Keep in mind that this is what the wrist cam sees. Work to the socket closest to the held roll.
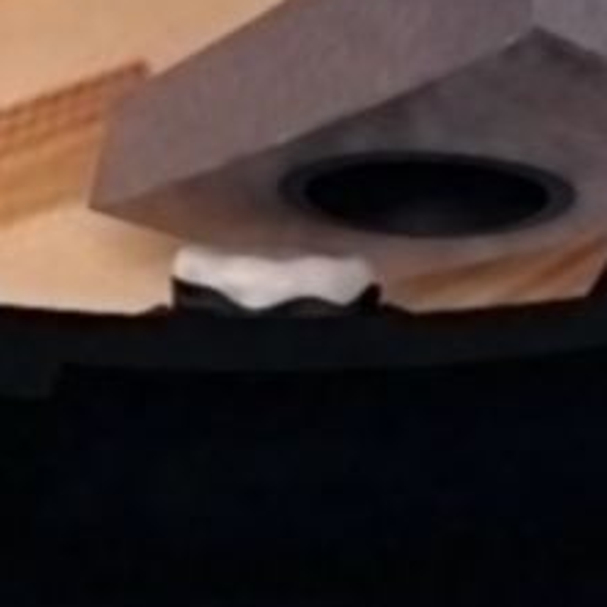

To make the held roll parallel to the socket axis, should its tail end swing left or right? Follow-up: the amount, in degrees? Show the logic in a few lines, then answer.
Leading end at (276, 248)
10 mm back along its center line: (273, 306)
If it were straight, that would be at (268, 305)
The difference has a component of 4.3 px right
At about 6.22 px/mm, that's 4.3 / 6.22 = 0.7 mm
Its tail end leans asin(0.7 / 10) = 4° that way, so its leading end points left
Final answer: 4° left

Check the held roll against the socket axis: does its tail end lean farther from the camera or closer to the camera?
farther

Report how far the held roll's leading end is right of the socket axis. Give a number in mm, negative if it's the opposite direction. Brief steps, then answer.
Leading end at (276, 248), socket at (426, 200)
Gap along the axis ≈ 6.6 mm
Pushed straight in, it lands at (281, 211)
Its miss has a component of 143.2 px left
Scale that way ≈ 6.26 px/mm
Offset = 143.2 / 6.26 = 22.9 mm
Final answer: -22.9

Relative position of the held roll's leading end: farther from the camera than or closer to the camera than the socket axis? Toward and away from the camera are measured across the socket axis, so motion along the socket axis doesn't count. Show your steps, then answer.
Leading end at (276, 248), socket at (426, 200)
Gap along the axis ≈ 6.6 mm
Pushed straight in, it lands at (281, 211)
Its miss has a component of 21.2 px farther from the camera
Scale that way ≈ 1.75 px/mm
Offset = 21.2 / 1.75 = 12.1 mm
Final answer: farther
